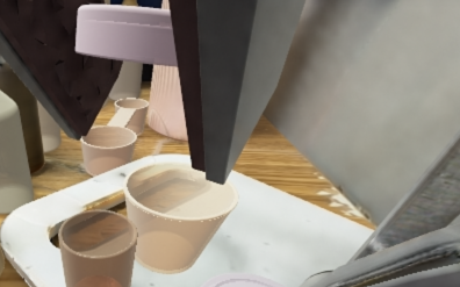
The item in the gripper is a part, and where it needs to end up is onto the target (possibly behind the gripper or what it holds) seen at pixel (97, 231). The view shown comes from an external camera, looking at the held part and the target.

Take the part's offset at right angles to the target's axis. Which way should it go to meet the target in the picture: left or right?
Left
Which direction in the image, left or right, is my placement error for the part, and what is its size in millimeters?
Right, 8.0 mm
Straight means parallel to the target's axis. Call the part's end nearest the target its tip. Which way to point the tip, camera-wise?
Away from the camera.
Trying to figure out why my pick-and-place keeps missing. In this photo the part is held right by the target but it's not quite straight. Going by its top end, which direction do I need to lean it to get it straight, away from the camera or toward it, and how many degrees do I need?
Toward the camera, 8°
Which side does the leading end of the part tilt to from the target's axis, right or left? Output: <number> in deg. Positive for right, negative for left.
-5
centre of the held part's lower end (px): (144, 60)
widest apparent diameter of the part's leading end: 142 px
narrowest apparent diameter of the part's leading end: 6 px
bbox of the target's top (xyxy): [58, 208, 137, 258]
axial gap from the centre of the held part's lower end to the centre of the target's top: 37.5 mm
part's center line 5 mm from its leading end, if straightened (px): (148, 20)
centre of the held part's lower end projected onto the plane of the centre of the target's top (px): (127, 234)
